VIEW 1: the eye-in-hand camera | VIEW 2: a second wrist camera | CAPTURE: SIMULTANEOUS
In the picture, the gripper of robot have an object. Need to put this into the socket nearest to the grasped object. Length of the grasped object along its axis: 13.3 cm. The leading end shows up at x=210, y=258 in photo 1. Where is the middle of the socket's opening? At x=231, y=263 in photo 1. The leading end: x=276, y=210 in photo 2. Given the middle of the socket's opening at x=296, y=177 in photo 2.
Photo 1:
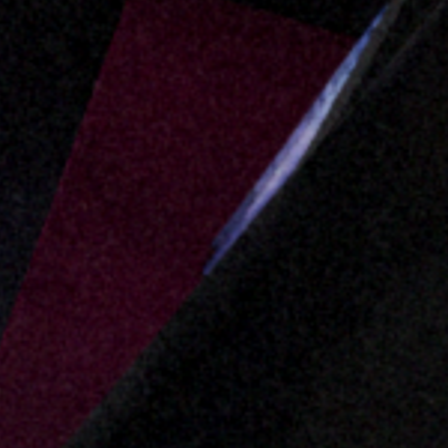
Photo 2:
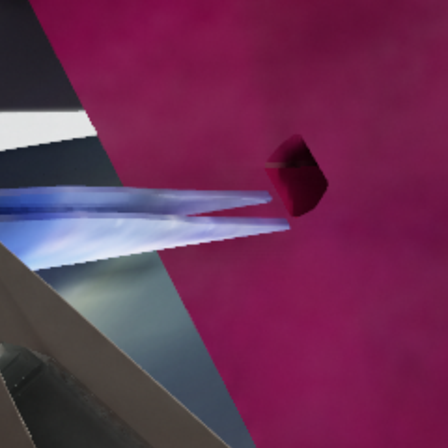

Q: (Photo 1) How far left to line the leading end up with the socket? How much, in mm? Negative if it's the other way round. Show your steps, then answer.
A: Leading end at x=210, y=258, socket at x=231, y=263
Gap along the axis ≈ 2.4 mm
Pushed straight in, it lands at x=206, y=271
Its miss has a component of 21.9 px left
Scale that way ≈ 8.89 px/mm
Offset = 21.9 / 8.89 = 2.5 mm
Final answer: -2.5
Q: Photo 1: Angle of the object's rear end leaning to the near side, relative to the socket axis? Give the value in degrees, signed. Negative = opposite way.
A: 9
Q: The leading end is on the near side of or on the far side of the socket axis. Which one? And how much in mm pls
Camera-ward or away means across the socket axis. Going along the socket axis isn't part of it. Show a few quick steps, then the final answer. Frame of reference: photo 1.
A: Photo 1: leading end at x=210, y=258, socket at x=231, y=263
Photo 2: leading end at x=276, y=210, socket at x=296, y=177
Let g be the gap along the axis, d the offset away from photo 1's camera, and s the offset to the right in photo 1
s ≈ -2.5 mm
In photo 1 it looks -0.1 mm out along the axis: 0.67 g + 0.75 d + 0.01 s = -0.1
In photo 2 it looks 3.2 mm across the axis (down is positive): -0.85 d - 0.52 s = 3.2
Solving: g = 2.4 mm, d = -2.2 mm
Final answer: near side, 2.2 mm
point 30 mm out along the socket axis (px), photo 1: x=292, y=78
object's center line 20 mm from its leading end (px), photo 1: x=286, y=177
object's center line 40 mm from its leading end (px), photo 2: x=88, y=227
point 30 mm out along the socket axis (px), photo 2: x=86, y=184
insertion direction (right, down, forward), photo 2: [0.70, 0.11, 0.71]
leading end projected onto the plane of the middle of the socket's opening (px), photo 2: x=291, y=209
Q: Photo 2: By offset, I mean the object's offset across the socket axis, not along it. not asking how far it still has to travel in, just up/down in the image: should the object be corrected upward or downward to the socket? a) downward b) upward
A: b
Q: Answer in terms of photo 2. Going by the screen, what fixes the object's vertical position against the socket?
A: Bring it higher
